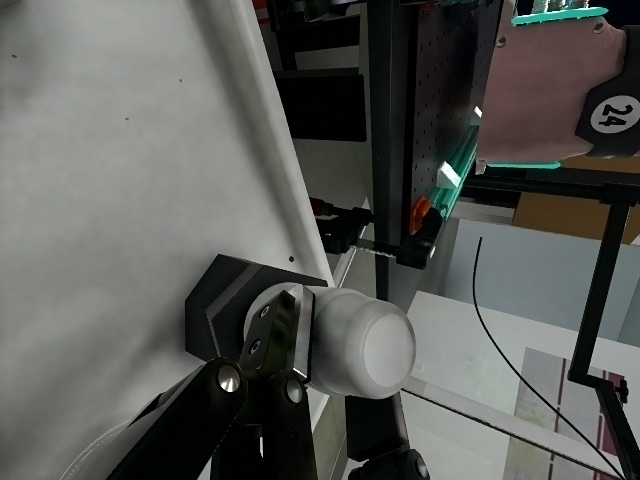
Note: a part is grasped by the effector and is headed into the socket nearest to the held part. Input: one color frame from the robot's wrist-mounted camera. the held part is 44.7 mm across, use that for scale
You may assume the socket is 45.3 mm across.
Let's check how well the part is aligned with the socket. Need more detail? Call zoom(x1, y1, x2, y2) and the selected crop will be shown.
zoom(170, 210, 400, 440)
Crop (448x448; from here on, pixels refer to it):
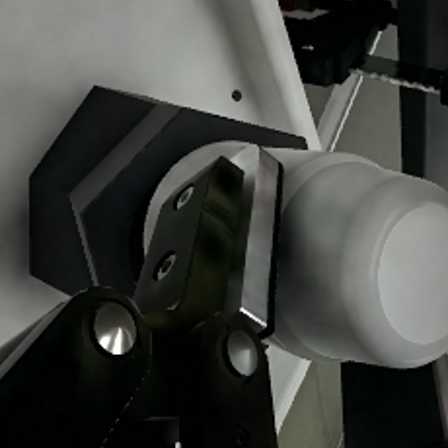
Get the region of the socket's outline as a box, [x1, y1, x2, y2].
[129, 150, 299, 329]
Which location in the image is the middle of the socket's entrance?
[218, 239]
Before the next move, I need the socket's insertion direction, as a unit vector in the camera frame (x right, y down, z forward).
[-0.40, 0.05, 0.92]
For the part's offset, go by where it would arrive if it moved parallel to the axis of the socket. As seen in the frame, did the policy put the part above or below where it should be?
Above
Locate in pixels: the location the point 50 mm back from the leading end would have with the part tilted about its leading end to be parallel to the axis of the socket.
[311, 284]
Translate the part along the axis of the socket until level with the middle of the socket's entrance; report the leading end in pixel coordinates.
[222, 227]
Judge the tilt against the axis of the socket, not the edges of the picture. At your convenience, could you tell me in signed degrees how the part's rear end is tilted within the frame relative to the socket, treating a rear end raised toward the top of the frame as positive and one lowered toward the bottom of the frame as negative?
+5°
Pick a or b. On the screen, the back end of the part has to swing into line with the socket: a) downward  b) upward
a
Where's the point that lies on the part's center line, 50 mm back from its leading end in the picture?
[349, 256]
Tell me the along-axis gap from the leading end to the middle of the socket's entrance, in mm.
3.9 mm
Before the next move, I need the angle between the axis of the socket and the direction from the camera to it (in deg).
21°
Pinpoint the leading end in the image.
[227, 230]
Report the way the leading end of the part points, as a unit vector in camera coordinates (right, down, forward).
[-0.54, 0.12, 0.83]
